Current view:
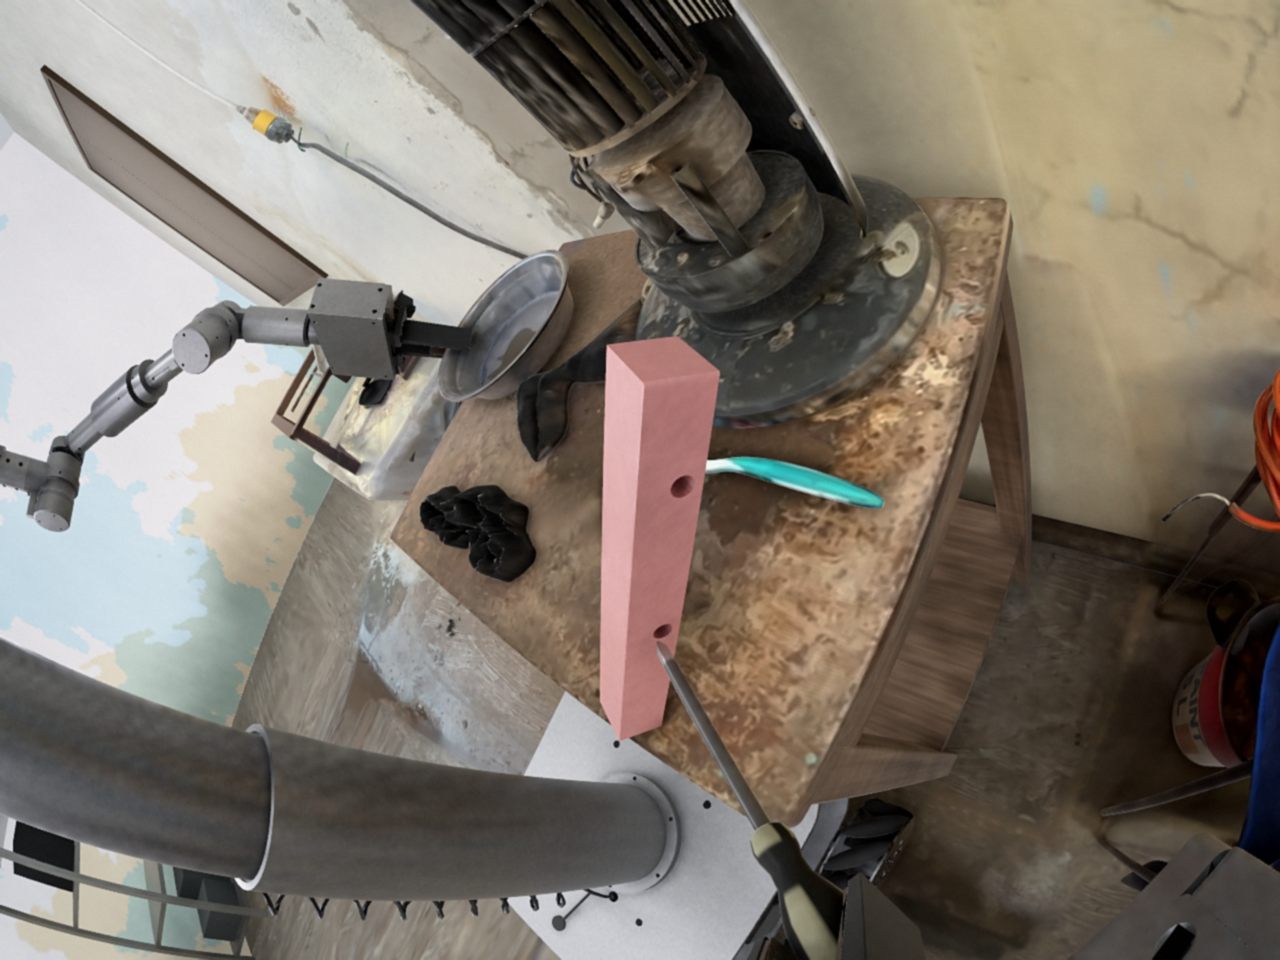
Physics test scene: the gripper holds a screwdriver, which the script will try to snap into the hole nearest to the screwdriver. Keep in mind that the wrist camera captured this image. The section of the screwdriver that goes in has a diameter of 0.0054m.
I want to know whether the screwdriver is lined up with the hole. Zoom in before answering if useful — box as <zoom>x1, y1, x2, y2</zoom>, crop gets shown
<zoom>600, 600, 710, 710</zoom>
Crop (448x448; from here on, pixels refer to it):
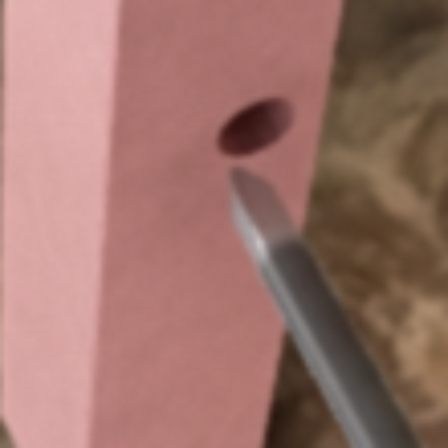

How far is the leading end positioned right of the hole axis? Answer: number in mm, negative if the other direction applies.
-4.1

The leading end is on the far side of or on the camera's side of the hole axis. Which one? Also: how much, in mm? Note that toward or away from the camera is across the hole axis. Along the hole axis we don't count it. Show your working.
Leading end at (233, 169), hole at (256, 127)
Gap along the axis ≈ 6.2 mm
Pushed straight in, it lands at (207, 124)
Its miss has a component of 27.8 px towards the camera
Scale that way ≈ 5.18 px/mm
Offset = 27.8 / 5.18 = 5.4 mm
Final answer: 5.4 mm to the camera's side

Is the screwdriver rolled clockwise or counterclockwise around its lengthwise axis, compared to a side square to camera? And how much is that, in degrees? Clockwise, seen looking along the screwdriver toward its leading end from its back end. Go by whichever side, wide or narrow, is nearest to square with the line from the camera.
Unclear from this view: probably between 33 degrees clockwise and 2 degrees counterclockwise. A closer look or another angle would help.

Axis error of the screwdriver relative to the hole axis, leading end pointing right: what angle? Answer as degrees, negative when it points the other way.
1

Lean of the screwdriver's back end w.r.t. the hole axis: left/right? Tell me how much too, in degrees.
1 degree left

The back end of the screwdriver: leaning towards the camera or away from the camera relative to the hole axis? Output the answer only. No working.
towards

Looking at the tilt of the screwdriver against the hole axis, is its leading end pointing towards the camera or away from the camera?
away
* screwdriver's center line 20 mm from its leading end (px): (309, 305)
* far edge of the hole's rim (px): (267, 147)
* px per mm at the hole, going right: 9.8
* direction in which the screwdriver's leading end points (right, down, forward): [-0.32, -0.42, 0.85]
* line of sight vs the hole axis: 59 degrees
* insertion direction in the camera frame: [-0.41, -0.57, 0.71]
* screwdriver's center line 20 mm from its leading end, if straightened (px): (325, 326)
